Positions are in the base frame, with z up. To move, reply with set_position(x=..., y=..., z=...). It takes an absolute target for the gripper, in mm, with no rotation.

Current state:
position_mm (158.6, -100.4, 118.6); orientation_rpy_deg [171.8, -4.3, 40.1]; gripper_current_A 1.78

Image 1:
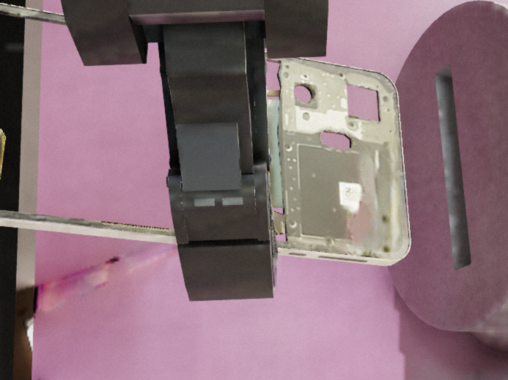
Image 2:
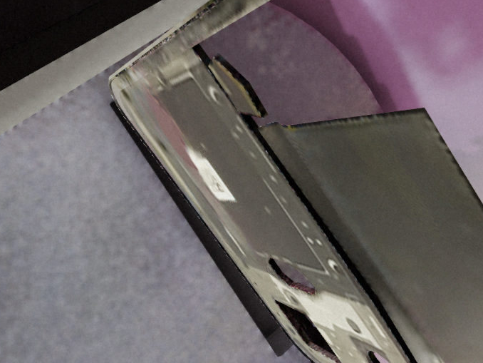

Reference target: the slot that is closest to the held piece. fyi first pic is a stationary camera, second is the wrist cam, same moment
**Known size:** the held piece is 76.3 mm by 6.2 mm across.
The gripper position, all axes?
(158.6, -100.4, 118.6)
